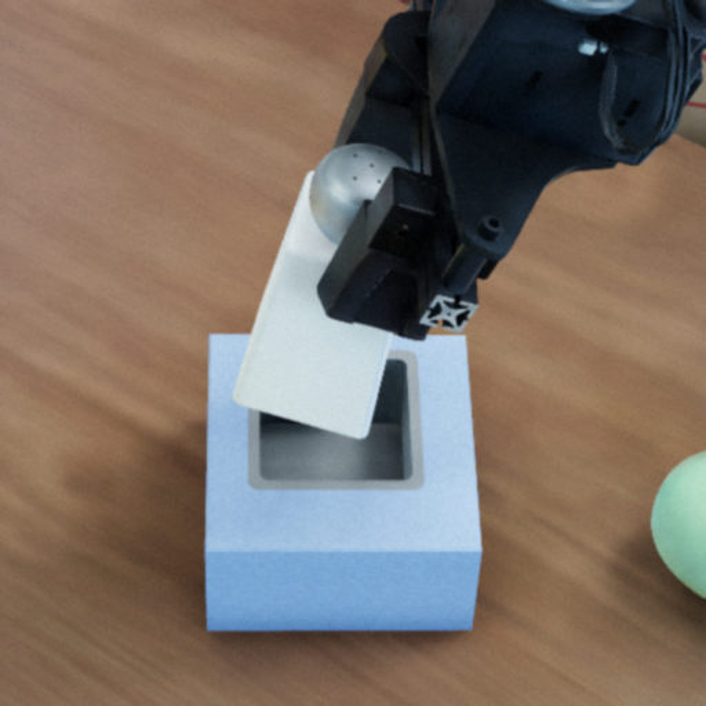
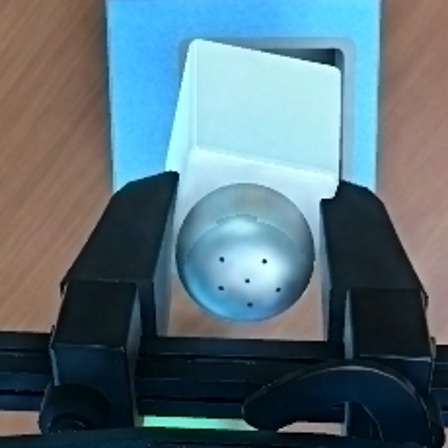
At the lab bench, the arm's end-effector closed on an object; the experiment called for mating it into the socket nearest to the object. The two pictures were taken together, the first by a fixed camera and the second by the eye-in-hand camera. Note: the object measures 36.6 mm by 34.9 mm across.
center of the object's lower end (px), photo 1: x=312, y=371
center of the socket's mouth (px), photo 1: x=334, y=418
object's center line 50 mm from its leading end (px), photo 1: x=352, y=237
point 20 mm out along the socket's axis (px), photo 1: x=336, y=368
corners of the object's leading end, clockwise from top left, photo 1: x=261, y=301, x=391, y=338, x=365, y=443, x=229, y=404
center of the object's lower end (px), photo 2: x=251, y=117
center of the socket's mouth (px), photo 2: x=266, y=120
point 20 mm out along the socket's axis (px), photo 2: x=267, y=138
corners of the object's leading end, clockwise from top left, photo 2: x=191, y=35, x=342, y=66, x=307, y=193, x=165, y=165
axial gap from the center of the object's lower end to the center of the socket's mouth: 23.9 mm
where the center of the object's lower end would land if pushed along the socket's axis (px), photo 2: x=251, y=97
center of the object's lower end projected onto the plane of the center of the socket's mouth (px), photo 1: x=310, y=430
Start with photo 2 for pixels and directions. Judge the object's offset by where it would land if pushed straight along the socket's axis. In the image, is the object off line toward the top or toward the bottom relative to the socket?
Toward the top
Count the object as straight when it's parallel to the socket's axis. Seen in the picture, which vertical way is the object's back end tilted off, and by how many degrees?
Down, 10°
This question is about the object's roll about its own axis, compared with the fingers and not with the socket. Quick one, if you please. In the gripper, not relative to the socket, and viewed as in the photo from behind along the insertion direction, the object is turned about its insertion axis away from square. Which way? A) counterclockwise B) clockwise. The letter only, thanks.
B
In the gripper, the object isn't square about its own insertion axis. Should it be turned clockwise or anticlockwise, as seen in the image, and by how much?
anticlockwise, 12°
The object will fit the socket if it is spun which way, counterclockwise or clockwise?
counterclockwise
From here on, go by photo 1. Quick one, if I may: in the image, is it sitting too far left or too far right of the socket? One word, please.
left
